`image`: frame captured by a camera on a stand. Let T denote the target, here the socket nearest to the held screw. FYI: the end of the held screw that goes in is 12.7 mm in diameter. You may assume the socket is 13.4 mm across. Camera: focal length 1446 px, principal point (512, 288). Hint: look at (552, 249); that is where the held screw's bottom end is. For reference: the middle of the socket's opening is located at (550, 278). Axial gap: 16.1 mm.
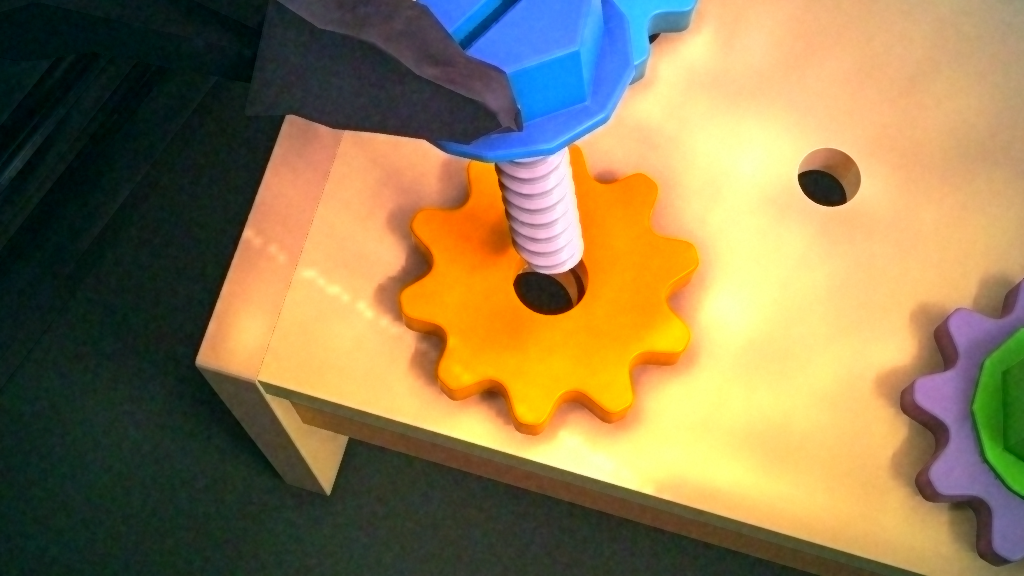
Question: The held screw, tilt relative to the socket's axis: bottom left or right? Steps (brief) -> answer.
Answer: Bottom at (552, 249)
50 mm back along its center line: (514, 50)
If it were straight, that would be at (566, 132)
The difference has a component of 63.2 px left
At about 7.28 px/mm, that's 63.2 / 7.28 = 8.7 mm
Its upper end leans asin(8.7 / 50) = 10° that way, so its bottom points right
Answer: right
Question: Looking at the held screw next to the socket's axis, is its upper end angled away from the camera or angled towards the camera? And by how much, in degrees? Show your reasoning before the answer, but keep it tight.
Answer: Bottom at (552, 249)
50 mm back along its center line: (514, 50)
If it were straight, that would be at (566, 132)
The difference has a component of 82.8 px away from the camera
At about 6.68 px/mm, that's 82.8 / 6.68 = 12.4 mm
Its upper end leans asin(12.4 / 50) = 14° that way, so its bottom points towards the camera
Answer: 14° away
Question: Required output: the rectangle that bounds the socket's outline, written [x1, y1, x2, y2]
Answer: [512, 243, 587, 314]
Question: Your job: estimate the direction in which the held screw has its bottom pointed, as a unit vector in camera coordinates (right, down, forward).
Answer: [0.13, 0.53, 0.84]
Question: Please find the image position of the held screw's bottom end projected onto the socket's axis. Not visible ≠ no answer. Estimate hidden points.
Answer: (553, 250)
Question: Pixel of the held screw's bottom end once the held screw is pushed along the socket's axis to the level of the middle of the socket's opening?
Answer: (548, 278)
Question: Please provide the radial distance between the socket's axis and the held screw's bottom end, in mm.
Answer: 0.2
